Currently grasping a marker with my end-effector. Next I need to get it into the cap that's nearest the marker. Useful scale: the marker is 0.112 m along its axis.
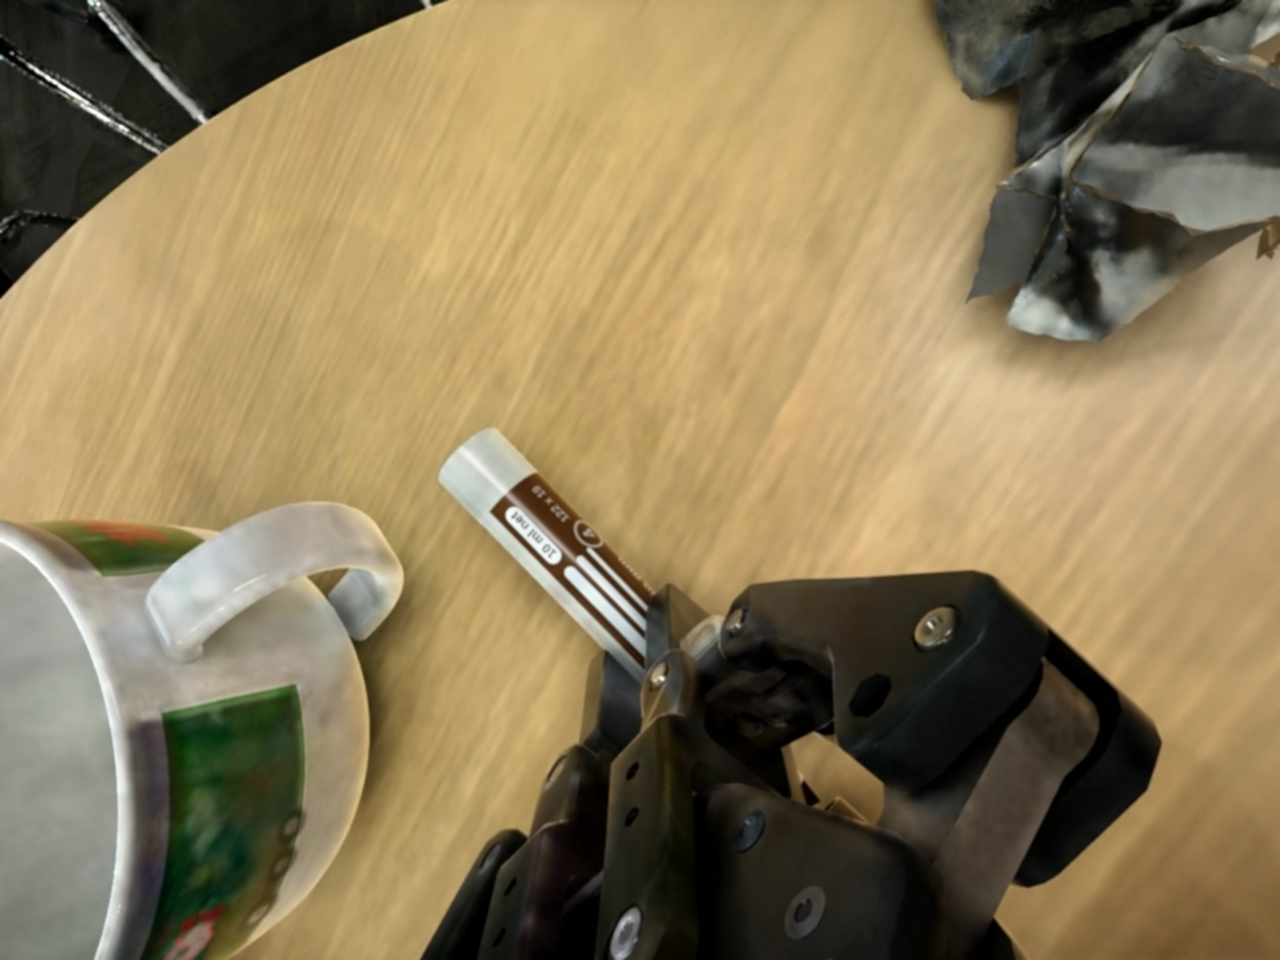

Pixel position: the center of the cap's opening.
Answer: x=815, y=821
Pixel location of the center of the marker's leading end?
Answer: x=815, y=808
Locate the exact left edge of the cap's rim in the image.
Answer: x=792, y=845
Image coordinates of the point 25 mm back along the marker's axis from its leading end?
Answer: x=734, y=724
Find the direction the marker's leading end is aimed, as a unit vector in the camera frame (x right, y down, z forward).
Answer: [0.70, 0.70, -0.12]
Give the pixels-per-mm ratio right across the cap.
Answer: 4.6
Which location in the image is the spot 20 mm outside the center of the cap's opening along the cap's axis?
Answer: x=749, y=752
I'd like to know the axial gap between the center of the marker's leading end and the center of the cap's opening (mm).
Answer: 1.8 mm
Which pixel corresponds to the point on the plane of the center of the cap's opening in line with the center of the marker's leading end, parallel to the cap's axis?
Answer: x=821, y=814
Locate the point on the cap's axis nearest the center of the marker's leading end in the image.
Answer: x=809, y=815
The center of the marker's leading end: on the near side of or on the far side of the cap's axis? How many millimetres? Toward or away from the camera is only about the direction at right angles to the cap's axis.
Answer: Unclear from this view: probably between 11.0 mm to the near side and 3.0 mm to the far side. A closer look or another angle would help.
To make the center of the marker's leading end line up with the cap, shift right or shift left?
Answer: Left
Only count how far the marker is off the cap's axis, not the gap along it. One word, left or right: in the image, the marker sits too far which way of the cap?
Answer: right
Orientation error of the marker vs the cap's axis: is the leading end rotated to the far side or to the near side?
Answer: Far side
